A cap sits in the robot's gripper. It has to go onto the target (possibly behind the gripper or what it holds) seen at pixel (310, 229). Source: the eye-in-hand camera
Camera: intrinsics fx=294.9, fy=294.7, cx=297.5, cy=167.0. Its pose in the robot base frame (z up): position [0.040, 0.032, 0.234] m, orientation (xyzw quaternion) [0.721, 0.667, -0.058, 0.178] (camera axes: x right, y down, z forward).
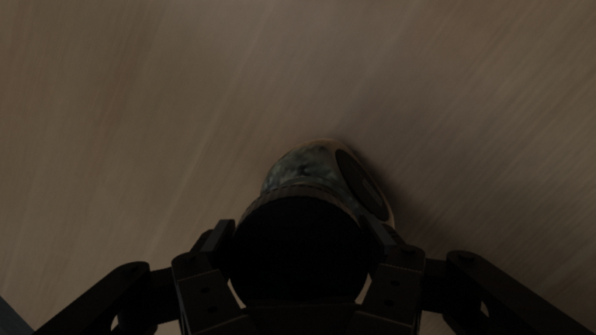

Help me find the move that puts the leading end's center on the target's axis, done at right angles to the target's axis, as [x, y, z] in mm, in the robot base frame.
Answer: [0.1, 0.1, 0.0]

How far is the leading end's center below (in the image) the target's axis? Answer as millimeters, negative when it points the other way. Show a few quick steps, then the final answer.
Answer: Leading end at (298, 244), target at (310, 229)
Gap along the axis ≈ 21.7 mm
Pushed straight on, it lands at (310, 228)
Its miss has a component of 0.2 px up in the image
Scale that way ≈ 1.63 px/mm
Offset = 0.2 / 1.63 = 0.1 mm
=> -0.1

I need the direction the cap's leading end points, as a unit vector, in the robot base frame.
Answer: [-0.03, -0.34, -0.94]

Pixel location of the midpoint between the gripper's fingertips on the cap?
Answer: (297, 235)

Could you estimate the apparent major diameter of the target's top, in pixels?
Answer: 110

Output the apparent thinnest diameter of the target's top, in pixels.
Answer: 97

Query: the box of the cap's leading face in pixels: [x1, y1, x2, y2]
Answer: [235, 184, 360, 301]

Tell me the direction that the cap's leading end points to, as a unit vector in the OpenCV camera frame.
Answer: [-0.02, -0.18, 0.98]

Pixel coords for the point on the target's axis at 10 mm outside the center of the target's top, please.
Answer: (305, 236)

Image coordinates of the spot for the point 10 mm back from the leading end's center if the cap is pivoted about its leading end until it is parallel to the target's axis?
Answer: (291, 253)

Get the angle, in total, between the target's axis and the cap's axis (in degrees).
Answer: 20
